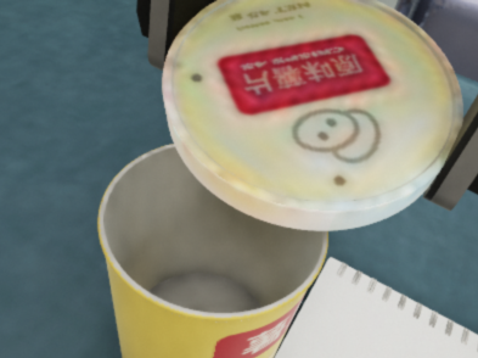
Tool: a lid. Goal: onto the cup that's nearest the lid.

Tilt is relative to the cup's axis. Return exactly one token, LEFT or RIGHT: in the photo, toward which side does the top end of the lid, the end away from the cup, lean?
LEFT

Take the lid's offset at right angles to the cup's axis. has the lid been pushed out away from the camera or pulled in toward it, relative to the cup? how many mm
pushed out away from the camera, 11.9 mm

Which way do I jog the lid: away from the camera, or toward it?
toward

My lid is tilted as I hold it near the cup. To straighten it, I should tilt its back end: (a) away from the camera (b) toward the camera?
a

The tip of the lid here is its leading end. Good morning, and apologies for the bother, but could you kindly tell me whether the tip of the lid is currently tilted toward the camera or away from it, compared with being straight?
Away
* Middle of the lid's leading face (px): (310, 105)
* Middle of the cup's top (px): (219, 215)
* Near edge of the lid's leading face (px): (289, 228)
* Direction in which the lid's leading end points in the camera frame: [-0.09, 0.44, 0.89]
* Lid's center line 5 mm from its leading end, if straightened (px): (315, 88)
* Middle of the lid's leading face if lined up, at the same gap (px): (235, 116)
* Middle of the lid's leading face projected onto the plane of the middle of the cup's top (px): (280, 200)
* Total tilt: 14 degrees
